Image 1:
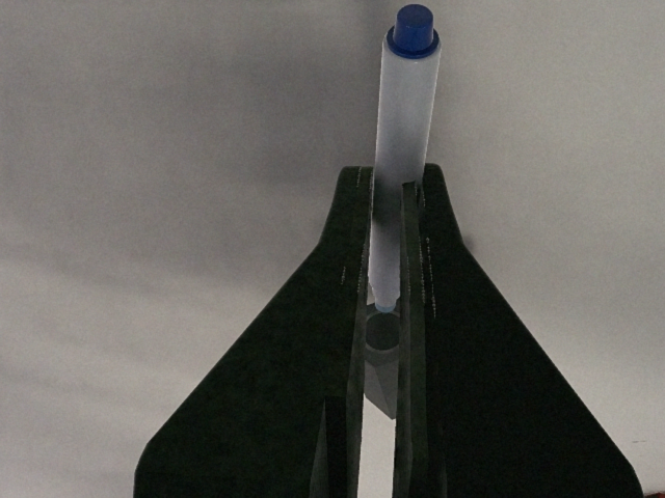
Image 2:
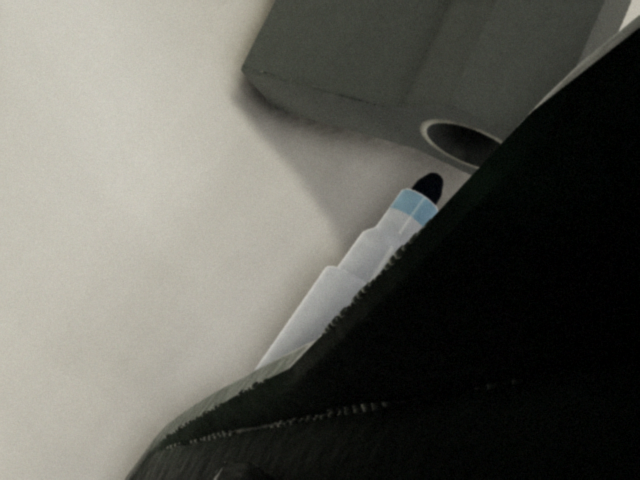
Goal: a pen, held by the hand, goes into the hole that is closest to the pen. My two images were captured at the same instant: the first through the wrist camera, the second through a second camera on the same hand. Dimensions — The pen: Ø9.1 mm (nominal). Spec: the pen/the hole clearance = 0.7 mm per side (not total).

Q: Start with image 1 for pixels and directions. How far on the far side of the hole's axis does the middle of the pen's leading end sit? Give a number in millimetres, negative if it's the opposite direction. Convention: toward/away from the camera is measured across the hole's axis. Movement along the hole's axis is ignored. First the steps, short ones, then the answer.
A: Image 1: leading end at (384, 311), hole at (383, 331)
Image 2: leading end at (437, 175), hole at (470, 147)
Let g be the gap along the axis, d the offset away from image 1's camera, and s the offset to the right in image 1
s ≈ 1.4 mm
In image 1 it looks 4.6 mm out along the axis: 0.48 g + 0.88 d - 0.01 s = 4.6
In image 2 it looks 4.4 mm out along the axis: 0.94 g + 0.33 d - 0.07 s = 4.4
Solving: g = 3.6 mm, d = 3.3 mm
Final answer: 3.3
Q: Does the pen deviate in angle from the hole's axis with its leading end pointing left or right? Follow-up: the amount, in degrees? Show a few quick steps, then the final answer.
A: Leading end at (384, 311)
50 mm back along its center line: (397, 185)
If it were straight, that would be at (350, 186)
The difference has a component of 45.2 px right
At about 5.22 px/mm, that's 45.2 / 5.22 = 8.7 mm
Its back end leans asin(8.7 / 50) = 10° that way, so its leading end points left
Final answer: 10 deg left
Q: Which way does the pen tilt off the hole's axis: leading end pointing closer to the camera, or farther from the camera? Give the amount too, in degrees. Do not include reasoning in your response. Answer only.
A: 3 deg farther
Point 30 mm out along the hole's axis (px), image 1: (365, 267)
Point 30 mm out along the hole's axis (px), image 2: (359, 395)
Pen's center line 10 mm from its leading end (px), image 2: (390, 245)
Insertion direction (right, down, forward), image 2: [0.42, -0.89, 0.15]
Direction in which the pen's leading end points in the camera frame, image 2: [0.56, -0.80, 0.21]
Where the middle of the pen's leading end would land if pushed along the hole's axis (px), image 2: (450, 148)
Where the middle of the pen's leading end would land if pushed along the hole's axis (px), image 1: (386, 318)
